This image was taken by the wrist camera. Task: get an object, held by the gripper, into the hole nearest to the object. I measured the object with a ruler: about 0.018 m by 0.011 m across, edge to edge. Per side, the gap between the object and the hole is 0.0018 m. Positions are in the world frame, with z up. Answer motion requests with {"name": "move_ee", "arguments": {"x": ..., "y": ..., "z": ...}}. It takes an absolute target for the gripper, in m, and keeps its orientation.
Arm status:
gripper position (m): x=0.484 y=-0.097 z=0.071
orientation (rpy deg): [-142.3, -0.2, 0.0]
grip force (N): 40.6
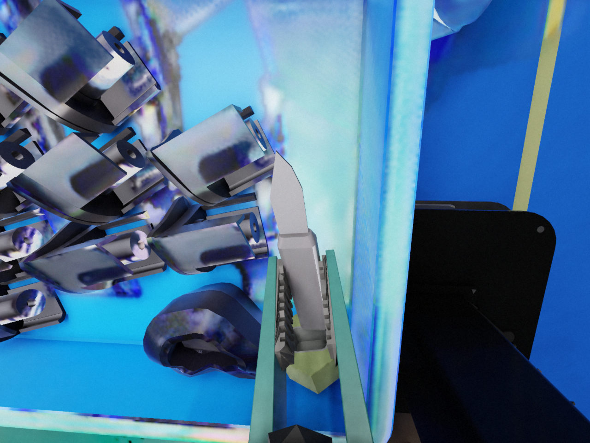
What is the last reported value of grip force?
40.6 N
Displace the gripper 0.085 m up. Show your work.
Now at x=0.484 y=-0.097 z=0.071
Move by x=0.000 y=0.000 z=0.085
x: 0.484 + 0.000 = 0.484
y: -0.097 + 0.000 = -0.097
z: 0.071 + 0.085 = 0.156
Final answer: {"name": "move_ee", "arguments": {"x": 0.484, "y": -0.097, "z": 0.156}}
